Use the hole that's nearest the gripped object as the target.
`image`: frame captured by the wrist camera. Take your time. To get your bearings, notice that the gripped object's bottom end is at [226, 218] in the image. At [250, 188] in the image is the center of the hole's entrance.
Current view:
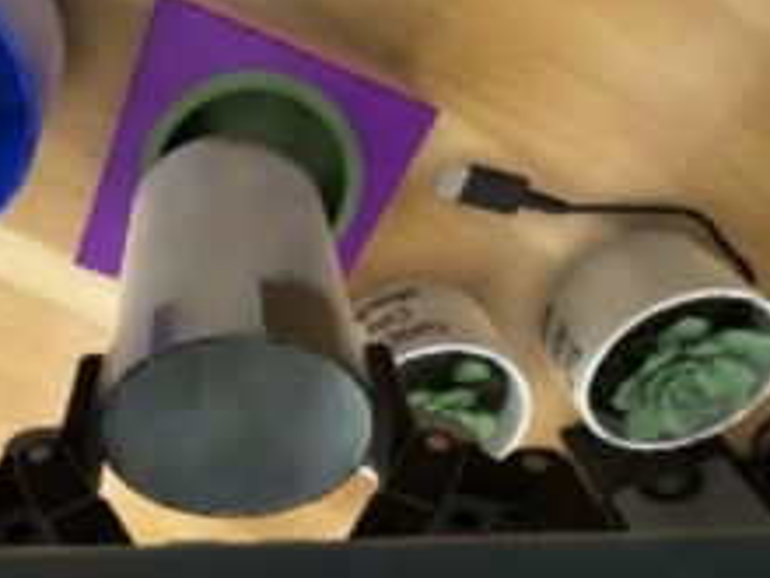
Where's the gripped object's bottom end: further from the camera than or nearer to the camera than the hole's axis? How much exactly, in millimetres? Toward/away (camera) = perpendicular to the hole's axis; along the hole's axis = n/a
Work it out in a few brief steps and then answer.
Leading end at [226, 218], hole at [250, 188]
Gap along the axis ≈ 10.6 mm
Pushed straight in, it lands at [226, 206]
Its miss has a component of 15.7 px further from the camera
Scale that way ≈ 2.71 px/mm
Offset = 15.7 / 2.71 = 5.8 mm
Answer: further, 5.8 mm
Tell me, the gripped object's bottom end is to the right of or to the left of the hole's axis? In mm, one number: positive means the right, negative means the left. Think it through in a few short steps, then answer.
Leading end at [226, 218], hole at [250, 188]
Gap along the axis ≈ 10.6 mm
Pushed straight in, it lands at [226, 206]
Its miss has a component of 25.9 px to the left
Scale that way ≈ 2.83 px/mm
Offset = 25.9 / 2.83 = 9.2 mm
Answer: -9.2
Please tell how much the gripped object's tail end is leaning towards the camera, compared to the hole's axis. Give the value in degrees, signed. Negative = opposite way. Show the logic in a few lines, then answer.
If it were straight, the gripped object would be seen about 23° from end-on
It's seen about 33° from end-on
Its tail end leans 33 - 23 = 10° further from the camera, so its leading end points nearer to the camera
Answer: -10
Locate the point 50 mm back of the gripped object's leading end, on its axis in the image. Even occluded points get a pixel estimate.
[230, 313]
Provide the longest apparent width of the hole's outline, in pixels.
192 px
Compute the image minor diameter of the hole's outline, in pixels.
183 px
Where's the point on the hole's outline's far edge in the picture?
[257, 273]
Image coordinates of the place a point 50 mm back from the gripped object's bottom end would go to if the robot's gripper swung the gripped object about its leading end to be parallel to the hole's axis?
[230, 289]
